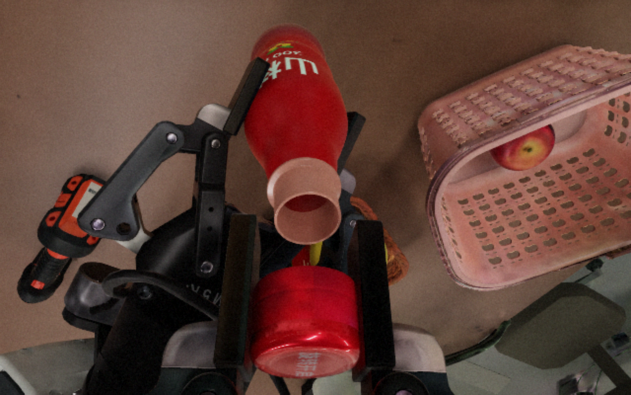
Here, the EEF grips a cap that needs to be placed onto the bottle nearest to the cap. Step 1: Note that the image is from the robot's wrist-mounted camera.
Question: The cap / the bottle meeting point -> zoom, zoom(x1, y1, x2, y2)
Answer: zoom(200, 55, 540, 395)
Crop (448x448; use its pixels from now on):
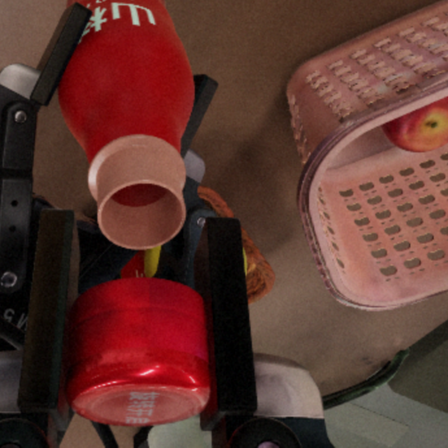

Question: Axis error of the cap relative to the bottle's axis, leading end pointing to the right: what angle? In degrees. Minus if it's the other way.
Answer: 4

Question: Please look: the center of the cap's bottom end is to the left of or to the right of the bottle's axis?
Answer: left

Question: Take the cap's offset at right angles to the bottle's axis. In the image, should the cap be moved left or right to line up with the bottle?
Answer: Right

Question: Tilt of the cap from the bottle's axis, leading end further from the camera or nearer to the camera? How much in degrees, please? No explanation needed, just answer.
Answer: 14 deg nearer

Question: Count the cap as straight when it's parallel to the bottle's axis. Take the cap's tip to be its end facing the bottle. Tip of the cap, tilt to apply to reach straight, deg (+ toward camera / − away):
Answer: -14°

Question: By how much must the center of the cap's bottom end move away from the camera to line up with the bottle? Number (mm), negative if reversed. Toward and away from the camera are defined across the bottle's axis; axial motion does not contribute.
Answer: 4.3
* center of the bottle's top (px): [142, 217]
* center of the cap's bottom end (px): [139, 311]
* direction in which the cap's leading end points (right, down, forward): [-0.03, -0.77, 0.64]
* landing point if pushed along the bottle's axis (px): [130, 205]
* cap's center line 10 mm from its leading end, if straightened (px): [142, 352]
